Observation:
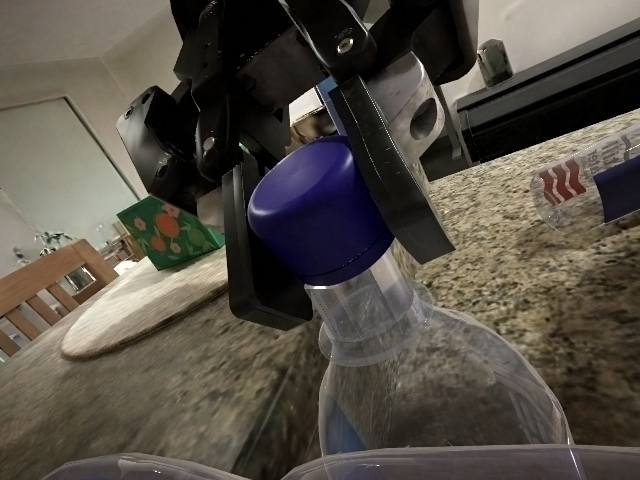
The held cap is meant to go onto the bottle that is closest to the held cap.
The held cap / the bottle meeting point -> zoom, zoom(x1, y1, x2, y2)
zoom(300, 140, 530, 370)
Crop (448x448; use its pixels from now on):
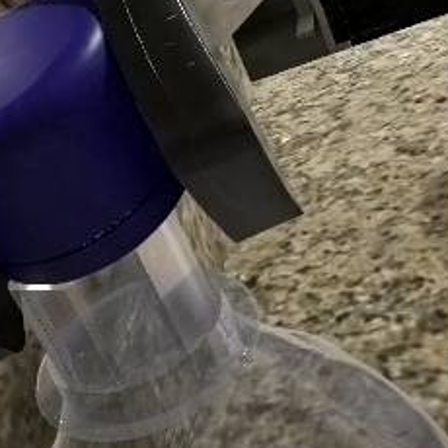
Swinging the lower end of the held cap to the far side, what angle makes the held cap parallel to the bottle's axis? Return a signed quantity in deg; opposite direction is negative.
-15
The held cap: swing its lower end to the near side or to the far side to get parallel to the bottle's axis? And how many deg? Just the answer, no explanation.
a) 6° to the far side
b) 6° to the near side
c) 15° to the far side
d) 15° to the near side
d
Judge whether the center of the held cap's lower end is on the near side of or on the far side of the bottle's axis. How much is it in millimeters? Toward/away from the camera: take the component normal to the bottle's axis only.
Near side, 1.5 mm
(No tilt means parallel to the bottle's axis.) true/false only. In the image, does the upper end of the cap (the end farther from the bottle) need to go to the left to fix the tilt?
false
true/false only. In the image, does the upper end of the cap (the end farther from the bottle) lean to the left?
true
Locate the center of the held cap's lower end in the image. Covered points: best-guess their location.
[85, 189]
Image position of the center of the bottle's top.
[82, 234]
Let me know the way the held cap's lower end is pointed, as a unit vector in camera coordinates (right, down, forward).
[0.53, 0.65, 0.54]
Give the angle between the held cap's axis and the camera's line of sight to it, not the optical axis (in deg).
55°
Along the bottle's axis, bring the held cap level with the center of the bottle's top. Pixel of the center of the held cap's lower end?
[105, 227]
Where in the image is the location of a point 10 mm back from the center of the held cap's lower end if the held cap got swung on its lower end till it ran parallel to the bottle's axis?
[48, 119]
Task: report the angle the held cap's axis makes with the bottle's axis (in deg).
16°
